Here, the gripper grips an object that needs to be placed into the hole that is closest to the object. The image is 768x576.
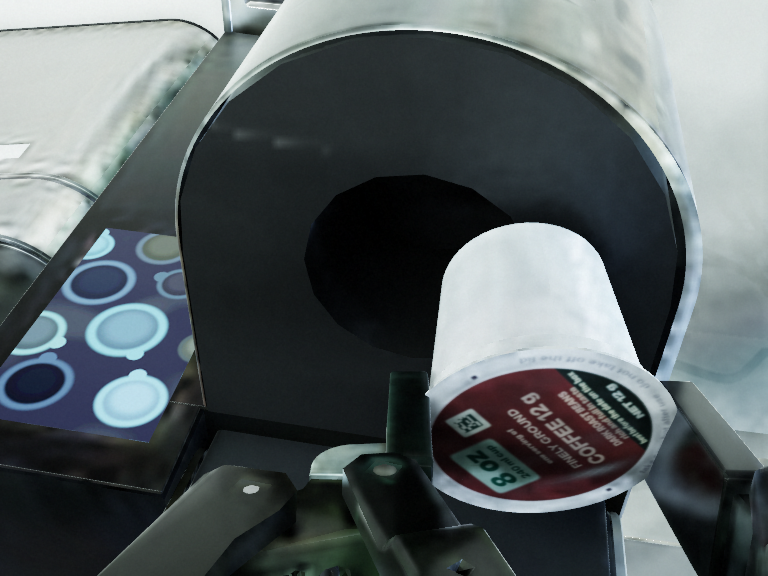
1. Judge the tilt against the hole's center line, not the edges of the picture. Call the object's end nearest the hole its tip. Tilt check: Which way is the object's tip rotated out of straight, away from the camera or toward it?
The tip is rotated 3° toward the camera.
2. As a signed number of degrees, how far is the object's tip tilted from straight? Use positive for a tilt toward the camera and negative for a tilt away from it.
+3°
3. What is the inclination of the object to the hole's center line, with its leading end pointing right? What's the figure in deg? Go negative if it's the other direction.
-7
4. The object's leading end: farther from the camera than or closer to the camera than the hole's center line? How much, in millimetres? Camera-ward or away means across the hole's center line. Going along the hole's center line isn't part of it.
7.3 mm closer
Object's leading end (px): [521, 279]
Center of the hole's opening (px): [417, 273]
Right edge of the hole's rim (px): [534, 290]
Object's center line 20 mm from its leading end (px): [528, 343]
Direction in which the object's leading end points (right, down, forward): [0.04, -0.68, 0.73]
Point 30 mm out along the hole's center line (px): [398, 359]
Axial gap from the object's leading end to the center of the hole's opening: 5.6 mm
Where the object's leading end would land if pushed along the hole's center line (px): [522, 264]
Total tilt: 8°
